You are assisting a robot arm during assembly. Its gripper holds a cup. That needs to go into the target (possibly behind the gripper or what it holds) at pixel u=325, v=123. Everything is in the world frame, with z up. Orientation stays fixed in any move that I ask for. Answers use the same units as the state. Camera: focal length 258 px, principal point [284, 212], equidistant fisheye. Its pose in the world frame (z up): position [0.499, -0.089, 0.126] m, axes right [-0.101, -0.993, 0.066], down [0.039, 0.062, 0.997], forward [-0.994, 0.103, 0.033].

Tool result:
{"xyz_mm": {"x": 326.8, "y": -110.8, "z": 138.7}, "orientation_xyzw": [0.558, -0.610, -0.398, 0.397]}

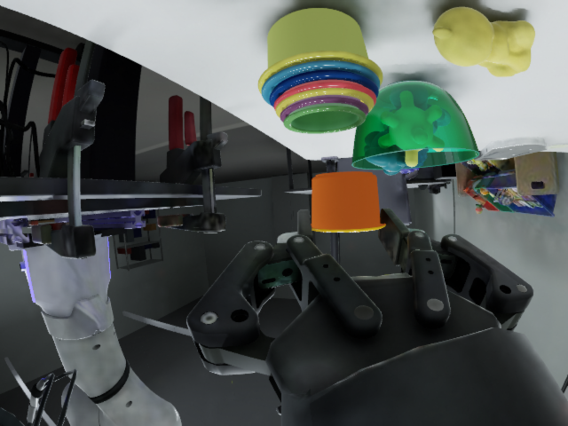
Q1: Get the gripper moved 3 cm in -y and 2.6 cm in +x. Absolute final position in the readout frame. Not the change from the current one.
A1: {"x": 352.8, "y": -140.8, "z": 138.7}
